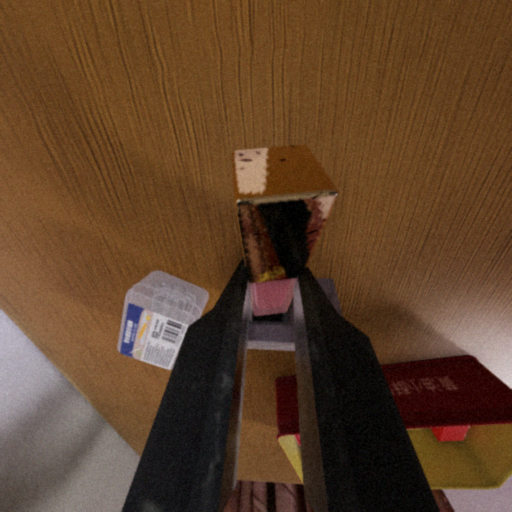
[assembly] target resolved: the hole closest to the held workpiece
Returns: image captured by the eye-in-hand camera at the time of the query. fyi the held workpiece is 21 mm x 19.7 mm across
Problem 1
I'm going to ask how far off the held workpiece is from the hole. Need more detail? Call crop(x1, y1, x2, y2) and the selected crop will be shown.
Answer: crop(200, 200, 360, 360)
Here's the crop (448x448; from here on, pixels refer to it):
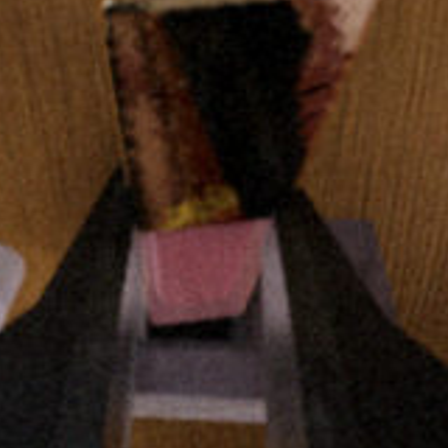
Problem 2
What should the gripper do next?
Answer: Roll the held workpiece 9° clockwise, as seen from its tail end. Then slide it straight in.
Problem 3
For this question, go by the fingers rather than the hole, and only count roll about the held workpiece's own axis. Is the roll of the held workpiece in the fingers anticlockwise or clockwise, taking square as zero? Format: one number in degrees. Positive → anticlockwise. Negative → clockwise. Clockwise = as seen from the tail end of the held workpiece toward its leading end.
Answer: +10
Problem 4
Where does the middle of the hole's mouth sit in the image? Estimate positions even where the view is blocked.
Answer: (191, 284)
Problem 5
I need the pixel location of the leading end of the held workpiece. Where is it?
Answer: (189, 273)
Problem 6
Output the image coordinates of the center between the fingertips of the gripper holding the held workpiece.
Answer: (201, 164)
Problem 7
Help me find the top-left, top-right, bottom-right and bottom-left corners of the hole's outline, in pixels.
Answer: (143, 234), (238, 236), (245, 342), (136, 337)
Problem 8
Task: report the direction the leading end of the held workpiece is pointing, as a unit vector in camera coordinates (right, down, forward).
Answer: [0.03, 0.57, 0.82]
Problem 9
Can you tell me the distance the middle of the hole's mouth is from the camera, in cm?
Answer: 11.1 cm
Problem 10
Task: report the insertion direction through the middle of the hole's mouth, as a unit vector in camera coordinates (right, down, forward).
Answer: [0.04, 0.59, 0.81]
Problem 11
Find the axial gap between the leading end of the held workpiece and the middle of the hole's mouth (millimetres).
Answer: 6.5
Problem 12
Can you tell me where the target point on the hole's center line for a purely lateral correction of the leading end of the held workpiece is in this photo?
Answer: (191, 273)
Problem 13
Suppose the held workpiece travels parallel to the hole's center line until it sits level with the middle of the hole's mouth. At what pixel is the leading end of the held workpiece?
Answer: (189, 283)
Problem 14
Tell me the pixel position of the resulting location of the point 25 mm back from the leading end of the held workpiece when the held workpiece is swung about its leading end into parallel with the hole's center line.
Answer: (192, 221)
